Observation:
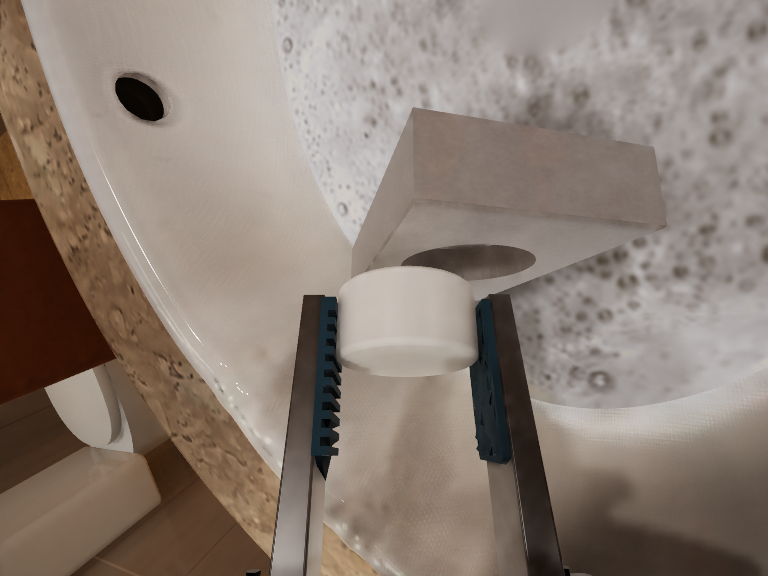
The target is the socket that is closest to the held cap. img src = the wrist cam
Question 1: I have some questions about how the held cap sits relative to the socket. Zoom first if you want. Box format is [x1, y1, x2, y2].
[250, 90, 680, 520]
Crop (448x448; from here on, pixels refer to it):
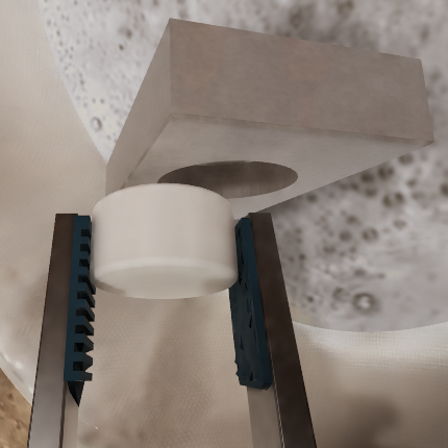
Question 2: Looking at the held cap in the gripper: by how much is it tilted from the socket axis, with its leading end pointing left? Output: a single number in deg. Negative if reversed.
+2
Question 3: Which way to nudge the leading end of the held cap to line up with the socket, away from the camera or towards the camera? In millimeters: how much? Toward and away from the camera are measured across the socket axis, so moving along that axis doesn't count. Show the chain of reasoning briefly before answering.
Leading end at (162, 214), socket at (224, 183)
Gap along the axis ≈ 10.7 mm
Pushed straight in, it lands at (161, 179)
Its miss has a component of 5.3 px towards the camera
Scale that way ≈ 0.91 px/mm
Offset = 5.3 / 0.91 = 5.8 mm
=> 5.8 mm away
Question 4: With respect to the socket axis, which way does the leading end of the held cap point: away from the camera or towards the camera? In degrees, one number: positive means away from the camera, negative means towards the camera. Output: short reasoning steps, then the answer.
If it were straight, the held cap would be seen about 79° from end-on
It's seen about 66° from end-on
Its back end leans 79 - 66 = 13° towards the camera, so its leading end points away from the camera
=> +13
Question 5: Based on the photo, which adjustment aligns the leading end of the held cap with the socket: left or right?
Right
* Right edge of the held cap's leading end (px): (233, 211)
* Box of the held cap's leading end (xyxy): [92, 181, 232, 238]
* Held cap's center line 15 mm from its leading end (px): (162, 263)
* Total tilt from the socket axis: 13 degrees
